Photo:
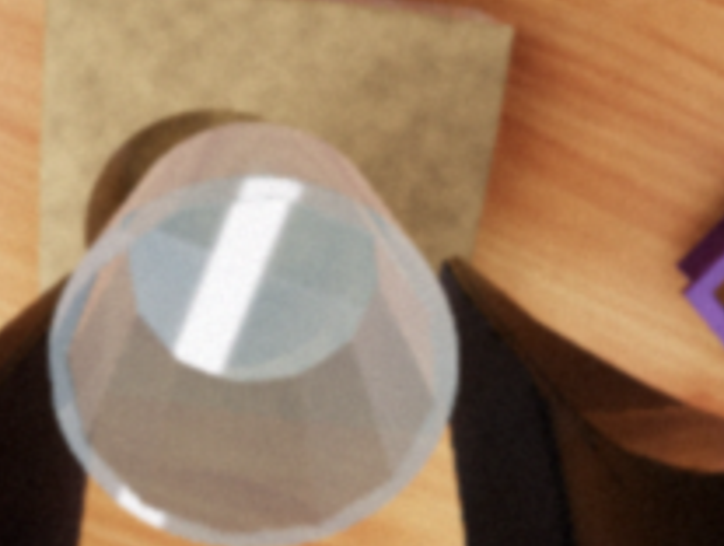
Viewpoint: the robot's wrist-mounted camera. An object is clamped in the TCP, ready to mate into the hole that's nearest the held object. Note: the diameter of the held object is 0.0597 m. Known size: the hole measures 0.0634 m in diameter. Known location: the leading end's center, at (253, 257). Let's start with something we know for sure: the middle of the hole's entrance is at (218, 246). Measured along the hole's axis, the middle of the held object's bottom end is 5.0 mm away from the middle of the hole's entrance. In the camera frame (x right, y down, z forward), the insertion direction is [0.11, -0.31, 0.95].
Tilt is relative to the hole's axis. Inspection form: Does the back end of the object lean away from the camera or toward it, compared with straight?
The back end leans 8° toward the camera.
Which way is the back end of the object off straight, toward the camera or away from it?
Toward the camera, by 8°.
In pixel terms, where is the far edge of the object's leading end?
(217, 376)
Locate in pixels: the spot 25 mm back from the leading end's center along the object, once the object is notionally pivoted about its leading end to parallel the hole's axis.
(241, 306)
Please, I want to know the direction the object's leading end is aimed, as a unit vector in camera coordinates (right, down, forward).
[0.02, -0.20, 0.98]
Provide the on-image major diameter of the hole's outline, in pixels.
275
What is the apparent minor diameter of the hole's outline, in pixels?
253
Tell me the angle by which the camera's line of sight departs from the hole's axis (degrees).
23
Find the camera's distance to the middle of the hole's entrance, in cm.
18.3 cm
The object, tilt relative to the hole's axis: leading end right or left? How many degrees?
3° left
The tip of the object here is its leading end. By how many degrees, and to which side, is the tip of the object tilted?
3° to the left
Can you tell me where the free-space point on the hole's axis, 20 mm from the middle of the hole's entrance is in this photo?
(205, 281)
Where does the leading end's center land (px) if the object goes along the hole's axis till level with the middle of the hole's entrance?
(255, 248)
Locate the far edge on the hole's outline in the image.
(185, 360)
